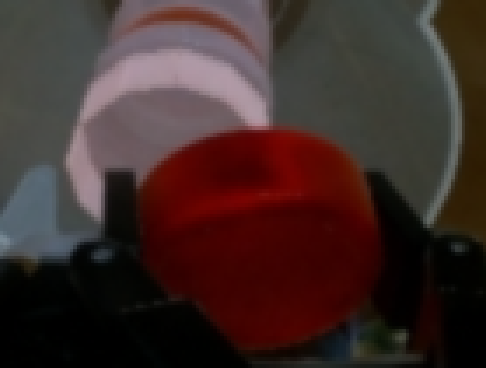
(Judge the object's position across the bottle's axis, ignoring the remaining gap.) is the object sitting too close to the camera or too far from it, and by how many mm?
too far from the camera, 5.9 mm
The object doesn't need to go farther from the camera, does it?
No, it doesn't.
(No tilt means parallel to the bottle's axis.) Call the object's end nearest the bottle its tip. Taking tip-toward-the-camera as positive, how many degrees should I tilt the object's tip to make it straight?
-8.8 degrees
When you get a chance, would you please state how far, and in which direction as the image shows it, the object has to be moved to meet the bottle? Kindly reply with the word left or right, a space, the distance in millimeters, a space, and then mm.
left 19.3 mm
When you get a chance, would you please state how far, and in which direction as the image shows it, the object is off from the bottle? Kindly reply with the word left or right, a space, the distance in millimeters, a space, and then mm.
right 19.3 mm
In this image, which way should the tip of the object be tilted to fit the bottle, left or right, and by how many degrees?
Right, 6.4 degrees
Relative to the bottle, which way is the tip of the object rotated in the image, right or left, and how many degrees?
Left, 6.4 degrees
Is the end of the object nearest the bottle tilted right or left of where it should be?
left
